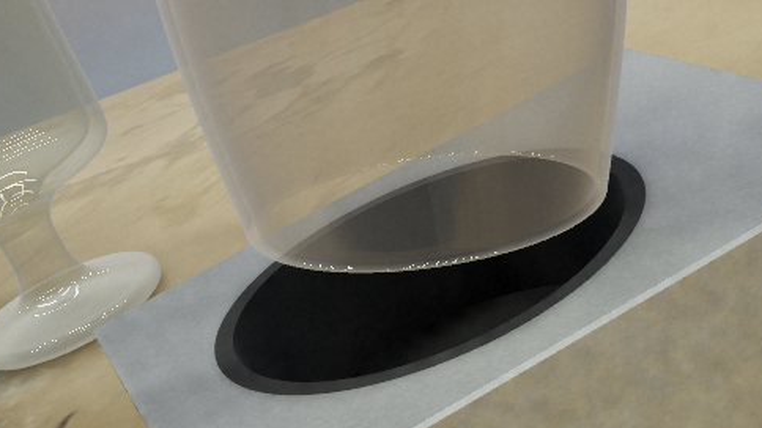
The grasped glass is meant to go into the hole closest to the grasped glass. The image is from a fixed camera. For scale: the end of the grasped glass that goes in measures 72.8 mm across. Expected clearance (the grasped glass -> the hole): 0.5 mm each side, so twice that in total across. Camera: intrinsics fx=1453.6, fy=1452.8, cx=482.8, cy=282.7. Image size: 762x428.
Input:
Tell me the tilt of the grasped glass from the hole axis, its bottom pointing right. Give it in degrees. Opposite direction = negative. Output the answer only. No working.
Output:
-14.5
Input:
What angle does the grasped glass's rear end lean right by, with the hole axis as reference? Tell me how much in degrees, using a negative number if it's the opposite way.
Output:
14.5
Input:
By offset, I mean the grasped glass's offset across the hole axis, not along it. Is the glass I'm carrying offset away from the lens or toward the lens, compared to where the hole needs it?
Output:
It's offset toward the lens.
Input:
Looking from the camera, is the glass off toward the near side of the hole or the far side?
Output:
Near side
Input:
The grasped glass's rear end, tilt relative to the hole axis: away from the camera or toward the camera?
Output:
Away
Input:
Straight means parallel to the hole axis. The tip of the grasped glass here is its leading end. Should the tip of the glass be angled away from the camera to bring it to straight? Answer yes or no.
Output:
yes
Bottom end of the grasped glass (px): (427, 208)
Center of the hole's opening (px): (425, 259)
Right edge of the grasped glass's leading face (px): (603, 178)
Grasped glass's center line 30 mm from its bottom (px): (402, 35)
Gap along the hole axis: 10 mm
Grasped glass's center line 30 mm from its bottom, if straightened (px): (359, 49)
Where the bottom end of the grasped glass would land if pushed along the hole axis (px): (448, 256)
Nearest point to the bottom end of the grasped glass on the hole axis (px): (405, 211)
